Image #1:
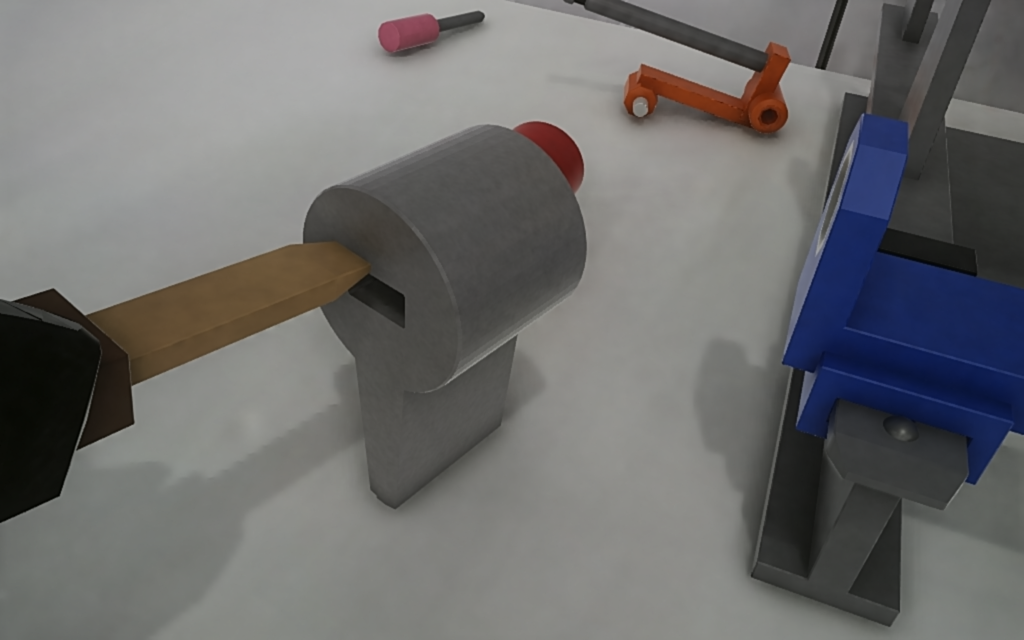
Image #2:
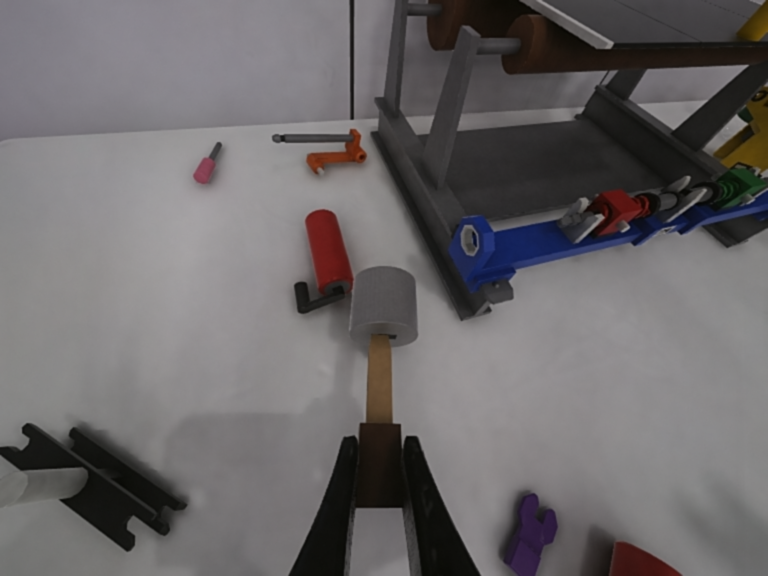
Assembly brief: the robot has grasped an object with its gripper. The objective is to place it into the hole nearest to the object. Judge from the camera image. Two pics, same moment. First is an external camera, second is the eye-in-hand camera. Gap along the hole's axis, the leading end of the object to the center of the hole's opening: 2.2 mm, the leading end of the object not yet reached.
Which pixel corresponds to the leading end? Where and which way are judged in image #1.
(353, 256)
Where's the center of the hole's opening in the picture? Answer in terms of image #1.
(375, 294)
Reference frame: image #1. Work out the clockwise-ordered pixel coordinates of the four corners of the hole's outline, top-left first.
(346, 259), (405, 295), (405, 329), (348, 293)
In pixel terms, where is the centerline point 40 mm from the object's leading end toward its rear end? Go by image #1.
(133, 340)
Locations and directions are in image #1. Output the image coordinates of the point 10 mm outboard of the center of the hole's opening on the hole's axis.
(331, 319)
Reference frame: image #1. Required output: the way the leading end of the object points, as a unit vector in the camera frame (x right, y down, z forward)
[0.62, -0.34, 0.70]
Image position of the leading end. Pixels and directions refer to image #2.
(379, 335)
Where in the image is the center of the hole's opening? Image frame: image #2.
(383, 336)
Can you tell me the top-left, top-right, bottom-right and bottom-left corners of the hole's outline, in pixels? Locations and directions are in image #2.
(371, 333), (397, 334), (395, 339), (370, 338)
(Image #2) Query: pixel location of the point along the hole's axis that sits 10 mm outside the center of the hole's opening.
(383, 353)
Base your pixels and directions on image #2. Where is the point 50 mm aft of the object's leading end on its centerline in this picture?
(378, 437)
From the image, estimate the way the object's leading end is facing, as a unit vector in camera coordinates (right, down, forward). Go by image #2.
[0.00, -0.79, 0.61]
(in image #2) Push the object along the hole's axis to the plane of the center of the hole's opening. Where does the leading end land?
(379, 331)
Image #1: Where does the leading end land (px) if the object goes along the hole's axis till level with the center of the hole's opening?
(363, 251)
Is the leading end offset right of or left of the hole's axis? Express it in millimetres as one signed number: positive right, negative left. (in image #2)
-2
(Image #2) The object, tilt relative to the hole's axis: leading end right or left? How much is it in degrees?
Left, 0.7 degrees
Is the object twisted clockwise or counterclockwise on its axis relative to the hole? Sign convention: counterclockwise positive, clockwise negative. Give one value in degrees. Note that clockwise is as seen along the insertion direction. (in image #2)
-2.6
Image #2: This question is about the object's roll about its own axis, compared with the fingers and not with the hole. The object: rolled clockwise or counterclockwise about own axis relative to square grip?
Clockwise
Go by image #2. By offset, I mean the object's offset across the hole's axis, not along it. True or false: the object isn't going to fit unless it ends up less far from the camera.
False
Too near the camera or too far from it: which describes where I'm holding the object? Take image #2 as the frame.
Too near the camera.
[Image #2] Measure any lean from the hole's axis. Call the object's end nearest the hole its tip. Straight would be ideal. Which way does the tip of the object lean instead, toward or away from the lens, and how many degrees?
Away from the lens, 6.5°
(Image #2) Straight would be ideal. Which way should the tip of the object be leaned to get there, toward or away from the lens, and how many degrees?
Toward the lens, 6.5°
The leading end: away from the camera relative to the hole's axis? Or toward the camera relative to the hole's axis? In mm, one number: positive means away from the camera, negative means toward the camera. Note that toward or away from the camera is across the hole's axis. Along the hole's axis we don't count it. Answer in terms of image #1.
-3
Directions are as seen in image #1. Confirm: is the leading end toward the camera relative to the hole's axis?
Yes
